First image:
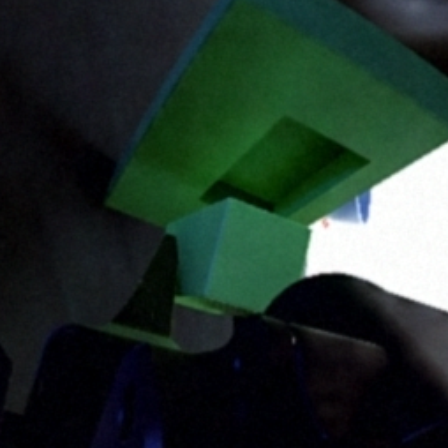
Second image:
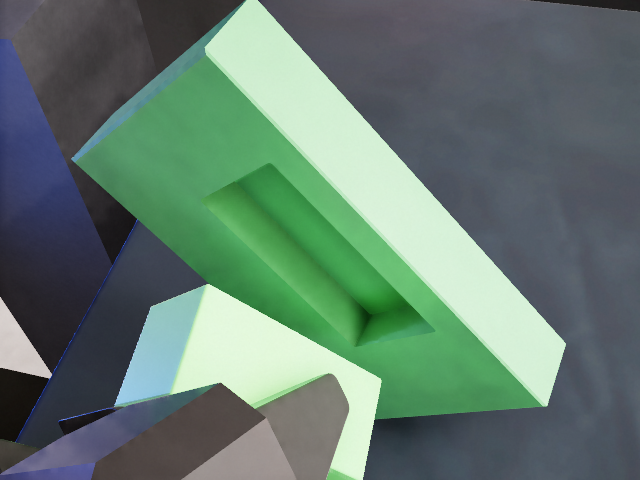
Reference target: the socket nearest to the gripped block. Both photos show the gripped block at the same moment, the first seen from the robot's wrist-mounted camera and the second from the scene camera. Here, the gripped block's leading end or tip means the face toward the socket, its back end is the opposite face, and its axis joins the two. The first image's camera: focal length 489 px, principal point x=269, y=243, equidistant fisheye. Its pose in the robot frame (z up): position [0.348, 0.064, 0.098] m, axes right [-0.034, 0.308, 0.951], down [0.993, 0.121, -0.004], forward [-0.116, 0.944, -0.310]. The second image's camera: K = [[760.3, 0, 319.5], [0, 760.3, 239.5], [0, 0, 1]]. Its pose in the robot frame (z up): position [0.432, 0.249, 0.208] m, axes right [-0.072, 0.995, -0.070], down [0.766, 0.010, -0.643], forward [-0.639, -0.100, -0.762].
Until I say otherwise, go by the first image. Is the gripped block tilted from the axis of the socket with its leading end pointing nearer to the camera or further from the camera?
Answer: Nearer
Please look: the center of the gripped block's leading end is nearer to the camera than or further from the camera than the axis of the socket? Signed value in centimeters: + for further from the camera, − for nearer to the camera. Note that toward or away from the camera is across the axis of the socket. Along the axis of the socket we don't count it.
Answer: -0.04
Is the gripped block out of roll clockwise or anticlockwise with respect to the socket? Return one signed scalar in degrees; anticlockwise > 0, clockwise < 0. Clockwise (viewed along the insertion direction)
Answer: -1
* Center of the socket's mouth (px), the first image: x=276, y=181
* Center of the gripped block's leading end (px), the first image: x=230, y=225
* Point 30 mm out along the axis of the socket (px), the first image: x=263, y=256
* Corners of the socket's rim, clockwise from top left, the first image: x=197, y=199, x=284, y=114, x=371, y=161, x=269, y=229
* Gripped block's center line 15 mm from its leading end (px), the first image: x=220, y=267
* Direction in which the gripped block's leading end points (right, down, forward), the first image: [0.23, -0.95, 0.22]
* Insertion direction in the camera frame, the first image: [0.14, -0.88, 0.45]
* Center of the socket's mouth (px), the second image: x=317, y=265
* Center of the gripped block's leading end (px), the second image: x=269, y=342
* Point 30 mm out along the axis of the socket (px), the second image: x=266, y=353
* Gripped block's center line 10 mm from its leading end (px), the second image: x=259, y=377
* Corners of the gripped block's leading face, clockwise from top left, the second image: x=150, y=305, x=208, y=282, x=383, y=379, x=317, y=390
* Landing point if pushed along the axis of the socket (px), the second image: x=303, y=284
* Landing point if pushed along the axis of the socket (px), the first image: x=241, y=174
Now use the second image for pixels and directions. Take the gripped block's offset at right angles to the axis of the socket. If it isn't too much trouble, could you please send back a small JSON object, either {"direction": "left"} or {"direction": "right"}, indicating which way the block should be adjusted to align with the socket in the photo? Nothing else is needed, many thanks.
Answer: {"direction": "right"}
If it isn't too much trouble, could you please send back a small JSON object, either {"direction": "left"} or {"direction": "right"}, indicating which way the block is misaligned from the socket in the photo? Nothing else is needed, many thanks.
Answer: {"direction": "left"}
